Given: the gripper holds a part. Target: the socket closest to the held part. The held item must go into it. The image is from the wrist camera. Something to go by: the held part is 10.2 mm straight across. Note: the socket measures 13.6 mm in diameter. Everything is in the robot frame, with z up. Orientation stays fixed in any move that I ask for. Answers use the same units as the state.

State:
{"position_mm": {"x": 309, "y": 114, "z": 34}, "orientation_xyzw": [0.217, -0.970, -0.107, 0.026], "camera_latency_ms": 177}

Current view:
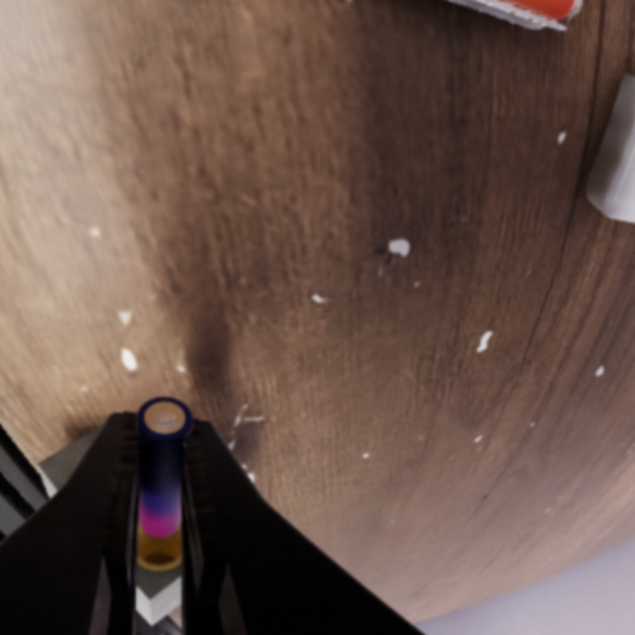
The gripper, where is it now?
{"x": 309, "y": 114, "z": 34}
